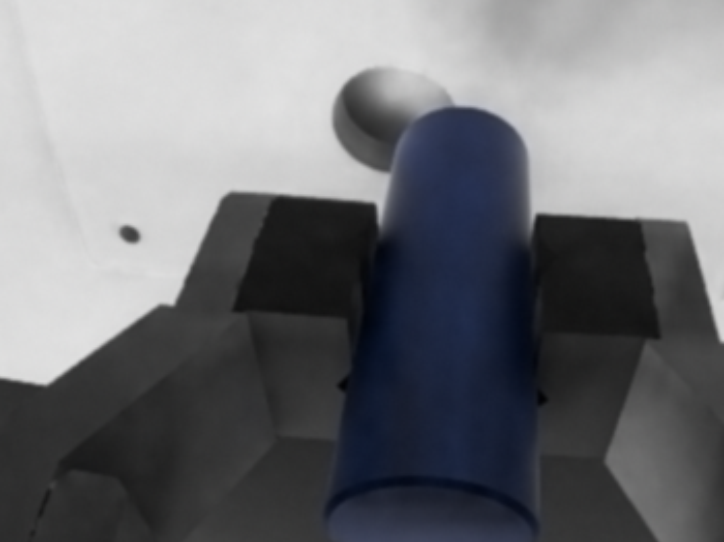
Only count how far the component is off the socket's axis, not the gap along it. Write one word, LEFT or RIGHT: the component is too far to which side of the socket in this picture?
RIGHT
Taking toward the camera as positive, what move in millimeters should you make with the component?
-3.6 mm
